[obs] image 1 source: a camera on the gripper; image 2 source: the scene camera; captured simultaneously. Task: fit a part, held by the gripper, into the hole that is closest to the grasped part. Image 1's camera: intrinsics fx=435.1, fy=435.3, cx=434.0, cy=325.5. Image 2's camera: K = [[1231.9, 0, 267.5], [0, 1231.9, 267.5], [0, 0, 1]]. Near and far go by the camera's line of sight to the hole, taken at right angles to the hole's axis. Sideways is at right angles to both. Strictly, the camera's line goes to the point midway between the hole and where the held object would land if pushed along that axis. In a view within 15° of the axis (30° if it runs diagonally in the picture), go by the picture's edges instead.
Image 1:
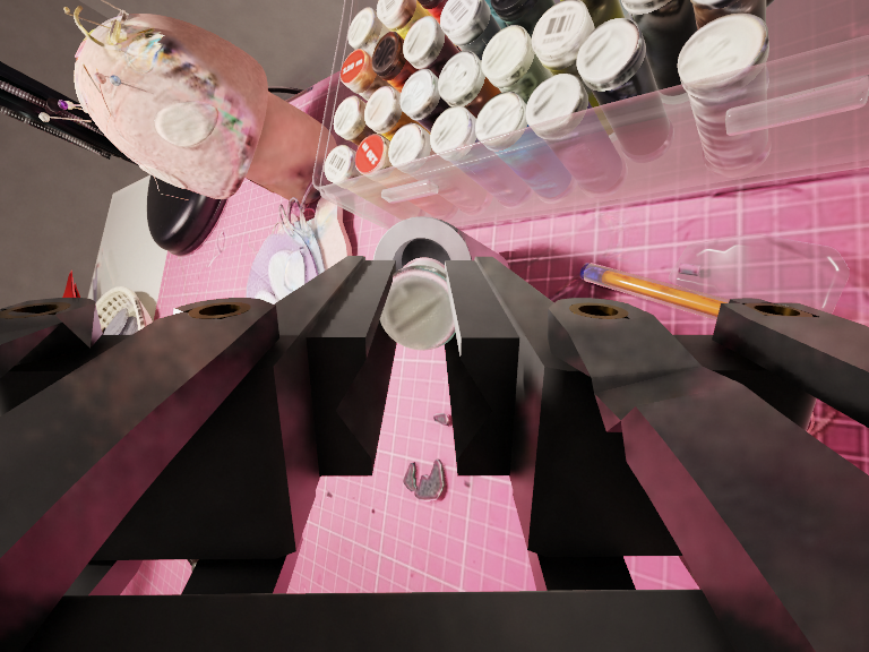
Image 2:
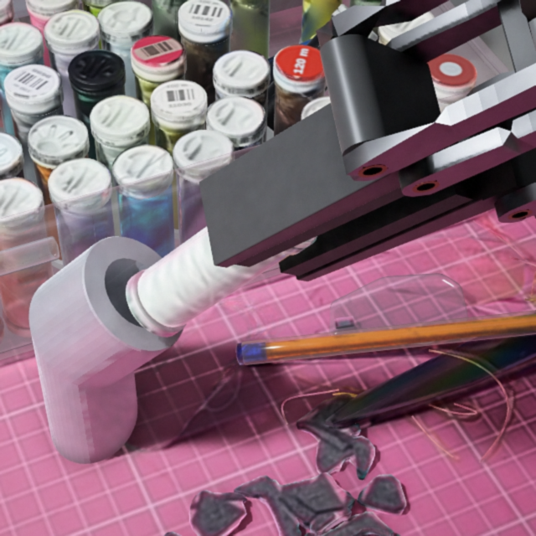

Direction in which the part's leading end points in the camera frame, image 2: [-0.68, 0.48, 0.55]
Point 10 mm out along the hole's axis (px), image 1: [419, 271]
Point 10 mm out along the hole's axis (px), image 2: [158, 277]
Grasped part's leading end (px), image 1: [425, 285]

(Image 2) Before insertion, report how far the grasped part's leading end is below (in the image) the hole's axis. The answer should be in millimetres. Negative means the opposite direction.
5.7

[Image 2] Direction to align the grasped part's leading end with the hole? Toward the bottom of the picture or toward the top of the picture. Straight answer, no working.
Up
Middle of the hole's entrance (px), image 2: [136, 292]
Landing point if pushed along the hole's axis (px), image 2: [145, 311]
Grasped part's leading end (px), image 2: [152, 306]

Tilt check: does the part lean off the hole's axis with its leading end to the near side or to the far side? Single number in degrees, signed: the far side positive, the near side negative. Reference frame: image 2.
-4

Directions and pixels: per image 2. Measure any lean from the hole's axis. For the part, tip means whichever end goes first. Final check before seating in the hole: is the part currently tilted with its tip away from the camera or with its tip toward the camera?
It is tilted with its tip 4° toward the camera.
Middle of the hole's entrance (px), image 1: [422, 268]

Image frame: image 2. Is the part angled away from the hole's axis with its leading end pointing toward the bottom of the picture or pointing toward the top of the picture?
Down

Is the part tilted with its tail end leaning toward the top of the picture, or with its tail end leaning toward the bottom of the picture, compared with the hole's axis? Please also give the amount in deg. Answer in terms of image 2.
Up, 2°
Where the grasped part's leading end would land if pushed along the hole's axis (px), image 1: [426, 284]
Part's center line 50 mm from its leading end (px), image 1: [418, 300]
